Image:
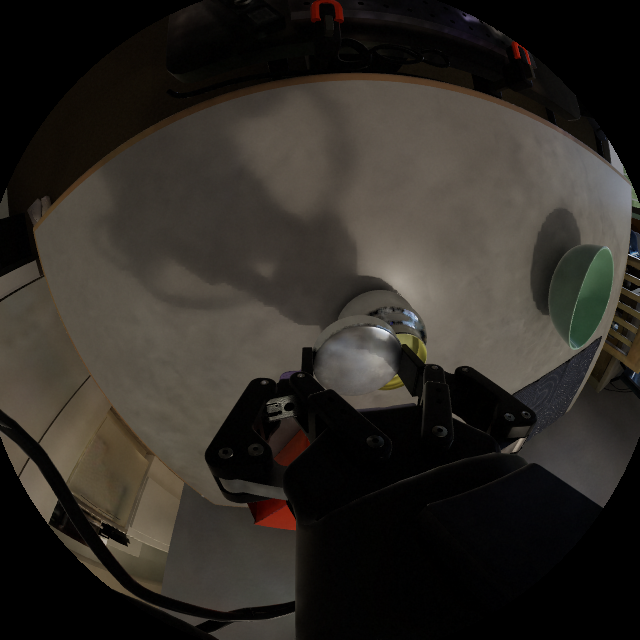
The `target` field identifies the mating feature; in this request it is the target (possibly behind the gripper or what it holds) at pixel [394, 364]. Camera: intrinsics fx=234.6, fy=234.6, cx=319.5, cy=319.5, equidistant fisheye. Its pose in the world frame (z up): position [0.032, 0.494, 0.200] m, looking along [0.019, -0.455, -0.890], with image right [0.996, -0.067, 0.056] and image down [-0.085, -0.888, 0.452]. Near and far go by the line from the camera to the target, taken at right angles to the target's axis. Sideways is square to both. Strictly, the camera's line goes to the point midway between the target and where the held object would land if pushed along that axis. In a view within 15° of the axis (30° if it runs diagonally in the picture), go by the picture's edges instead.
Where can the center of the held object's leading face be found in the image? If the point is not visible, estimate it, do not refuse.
[356, 353]
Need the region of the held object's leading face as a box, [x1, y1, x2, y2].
[312, 314, 397, 385]
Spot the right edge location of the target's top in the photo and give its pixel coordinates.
[427, 349]
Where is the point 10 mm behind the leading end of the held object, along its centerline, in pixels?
[358, 362]
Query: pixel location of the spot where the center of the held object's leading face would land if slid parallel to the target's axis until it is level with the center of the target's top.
[355, 352]
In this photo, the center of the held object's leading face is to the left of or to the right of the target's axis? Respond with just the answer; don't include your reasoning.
left
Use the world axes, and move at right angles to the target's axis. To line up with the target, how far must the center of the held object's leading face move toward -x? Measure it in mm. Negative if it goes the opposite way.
-31.7
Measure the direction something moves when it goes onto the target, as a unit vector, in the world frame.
[0.00, 0.00, -1.00]
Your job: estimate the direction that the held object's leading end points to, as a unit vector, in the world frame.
[0.01, 0.03, -1.00]
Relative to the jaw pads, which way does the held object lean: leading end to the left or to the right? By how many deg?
left, 1 deg
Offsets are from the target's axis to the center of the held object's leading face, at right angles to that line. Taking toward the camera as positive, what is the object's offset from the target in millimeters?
26.2 mm
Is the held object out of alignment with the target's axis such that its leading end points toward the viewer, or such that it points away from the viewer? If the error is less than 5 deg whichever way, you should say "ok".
ok
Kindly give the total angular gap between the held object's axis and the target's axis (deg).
2 deg
